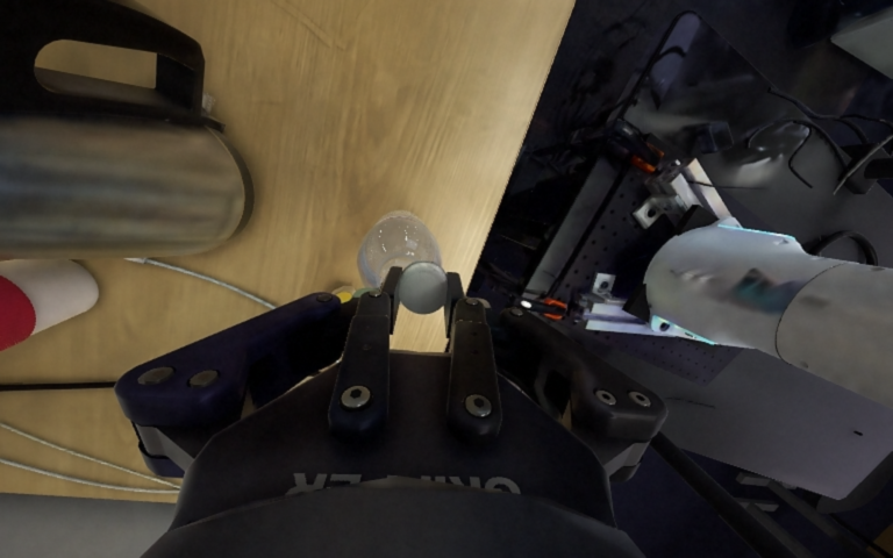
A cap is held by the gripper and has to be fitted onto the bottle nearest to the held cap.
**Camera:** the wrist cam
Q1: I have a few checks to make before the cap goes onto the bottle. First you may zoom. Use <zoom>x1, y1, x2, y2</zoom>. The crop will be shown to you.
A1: <zoom>380, 180, 520, 320</zoom>
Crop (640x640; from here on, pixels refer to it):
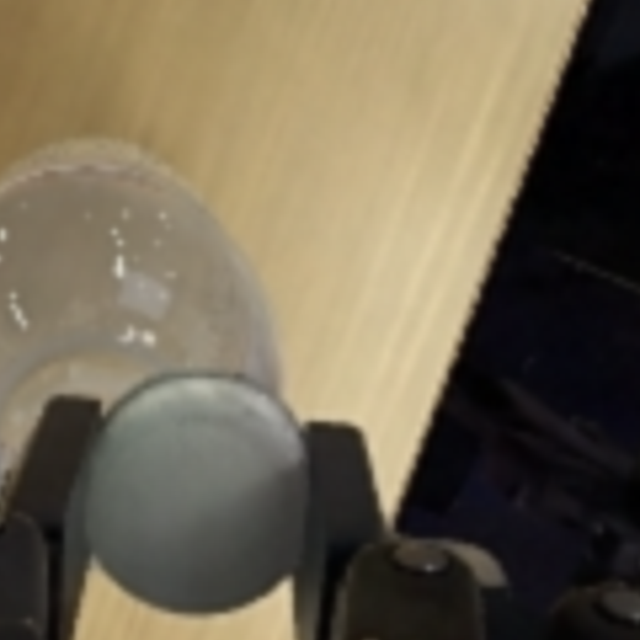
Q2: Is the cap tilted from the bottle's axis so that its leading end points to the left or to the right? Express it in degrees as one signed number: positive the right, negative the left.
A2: +5
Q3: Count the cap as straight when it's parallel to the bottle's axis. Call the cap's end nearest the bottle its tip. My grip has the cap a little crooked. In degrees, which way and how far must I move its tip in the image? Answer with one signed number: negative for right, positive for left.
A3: 5°
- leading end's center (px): (200, 478)
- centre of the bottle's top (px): (93, 464)
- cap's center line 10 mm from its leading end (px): (199, 505)
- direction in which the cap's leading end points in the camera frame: [-0.07, -0.31, 0.95]
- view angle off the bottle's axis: 17°
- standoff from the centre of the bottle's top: 6 mm
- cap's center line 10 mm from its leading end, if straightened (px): (206, 504)
